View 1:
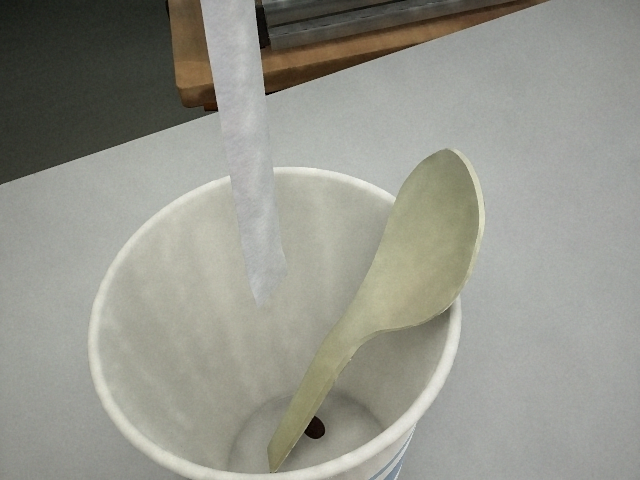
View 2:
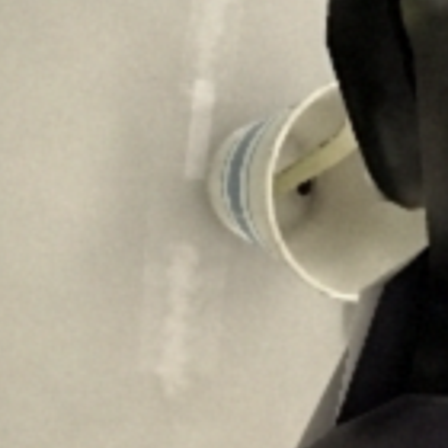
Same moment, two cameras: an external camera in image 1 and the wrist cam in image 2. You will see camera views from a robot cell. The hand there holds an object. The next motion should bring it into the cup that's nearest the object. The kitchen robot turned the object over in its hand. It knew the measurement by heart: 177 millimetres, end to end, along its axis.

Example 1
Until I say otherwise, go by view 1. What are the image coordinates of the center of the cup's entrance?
[271, 299]
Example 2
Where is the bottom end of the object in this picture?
[272, 291]
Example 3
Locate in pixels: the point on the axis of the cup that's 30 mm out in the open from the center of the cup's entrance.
[252, 217]
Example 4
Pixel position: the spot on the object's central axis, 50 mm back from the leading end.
[250, 127]
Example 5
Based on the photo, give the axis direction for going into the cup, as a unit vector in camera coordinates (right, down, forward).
[0.07, 0.63, 0.78]
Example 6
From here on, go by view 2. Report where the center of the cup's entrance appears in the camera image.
[371, 189]
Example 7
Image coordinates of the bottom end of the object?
[371, 187]
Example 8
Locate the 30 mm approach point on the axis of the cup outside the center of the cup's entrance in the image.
[415, 192]
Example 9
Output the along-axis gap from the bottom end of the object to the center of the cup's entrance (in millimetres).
1 mm
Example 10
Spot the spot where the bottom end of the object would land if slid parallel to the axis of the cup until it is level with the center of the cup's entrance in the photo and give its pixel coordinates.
[369, 187]
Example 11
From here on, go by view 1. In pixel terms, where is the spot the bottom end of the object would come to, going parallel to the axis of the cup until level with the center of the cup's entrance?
[273, 294]
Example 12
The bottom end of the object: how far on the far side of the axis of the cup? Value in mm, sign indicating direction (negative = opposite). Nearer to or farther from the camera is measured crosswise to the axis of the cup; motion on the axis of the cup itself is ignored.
1
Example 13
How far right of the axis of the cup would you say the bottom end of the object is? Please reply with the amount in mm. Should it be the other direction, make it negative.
1
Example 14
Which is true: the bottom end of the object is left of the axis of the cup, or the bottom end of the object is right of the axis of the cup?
Right
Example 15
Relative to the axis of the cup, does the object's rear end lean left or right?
Right
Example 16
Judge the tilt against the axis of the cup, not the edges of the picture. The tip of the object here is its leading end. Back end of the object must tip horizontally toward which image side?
Left
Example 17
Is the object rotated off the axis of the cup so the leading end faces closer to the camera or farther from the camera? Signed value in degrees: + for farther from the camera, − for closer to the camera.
-1.6
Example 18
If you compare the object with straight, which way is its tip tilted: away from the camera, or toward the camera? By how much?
Toward the camera, 1.6 degrees
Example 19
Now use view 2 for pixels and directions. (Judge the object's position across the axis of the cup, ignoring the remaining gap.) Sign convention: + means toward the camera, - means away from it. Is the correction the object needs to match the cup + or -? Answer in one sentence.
The correction is -.
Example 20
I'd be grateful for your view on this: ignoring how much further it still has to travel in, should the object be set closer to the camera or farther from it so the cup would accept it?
farther
